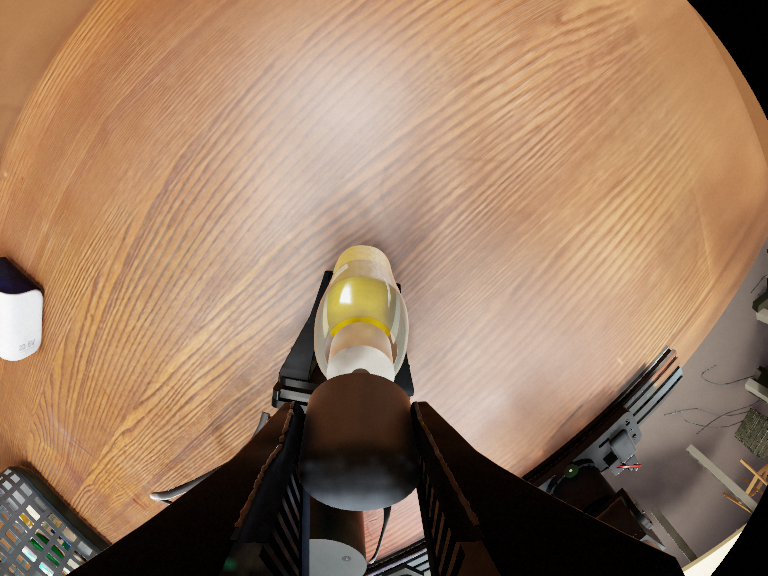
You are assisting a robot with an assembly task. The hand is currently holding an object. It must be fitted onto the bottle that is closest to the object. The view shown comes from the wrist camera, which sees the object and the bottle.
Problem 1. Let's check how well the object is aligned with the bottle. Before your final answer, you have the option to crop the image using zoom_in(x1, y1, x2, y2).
zoom_in(260, 290, 480, 510)
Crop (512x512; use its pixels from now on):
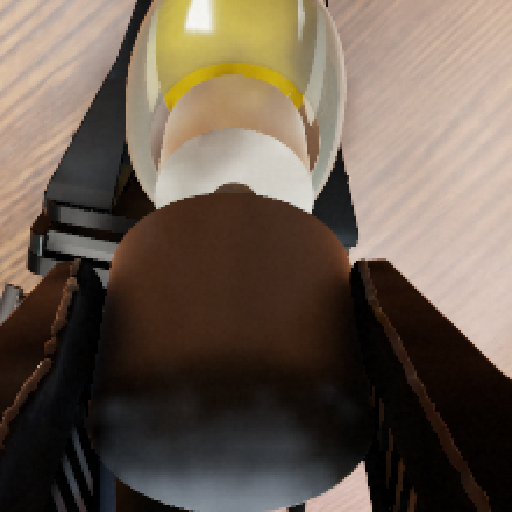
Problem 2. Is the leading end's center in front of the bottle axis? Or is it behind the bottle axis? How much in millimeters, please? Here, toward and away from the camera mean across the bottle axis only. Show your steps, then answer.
Leading end at [231, 288], bottle at [234, 203]
Gap along the axis ≈ 28.0 mm
Pushed straight on, it lands at [232, 192]
Its miss has a component of 11.6 px toward the viewer
Scale that way ≈ 5.36 px/mm
Offset = 11.6 / 5.36 = 2.2 mm
=> in front, 2.2 mm
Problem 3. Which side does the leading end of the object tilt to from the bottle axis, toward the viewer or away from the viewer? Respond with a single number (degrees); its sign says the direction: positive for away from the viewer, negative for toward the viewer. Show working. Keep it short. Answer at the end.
If it were straight, the object would be seen about 35° from end-on
It's seen about 43° from end-on
Its back end leans 43 - 35 = 8° away from the viewer, so its leading end points toward the viewer
=> -8
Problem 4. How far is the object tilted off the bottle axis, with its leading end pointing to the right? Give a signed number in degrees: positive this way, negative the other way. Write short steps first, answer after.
Leading end at [231, 288]
20 mm back along its center line: [230, 405]
If it were straight, that would be at [230, 387]
The difference has a component of 0.5 px to the right
At about 8.96 px/mm, that's 0.5 / 8.96 = 0.1 mm
Its back end leans asin(0.1 / 20) = 0° that way
=> 0
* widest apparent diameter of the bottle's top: 158 px
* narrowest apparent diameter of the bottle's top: 137 px
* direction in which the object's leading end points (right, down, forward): [-0.05, -0.38, 0.92]
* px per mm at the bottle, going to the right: 6.1
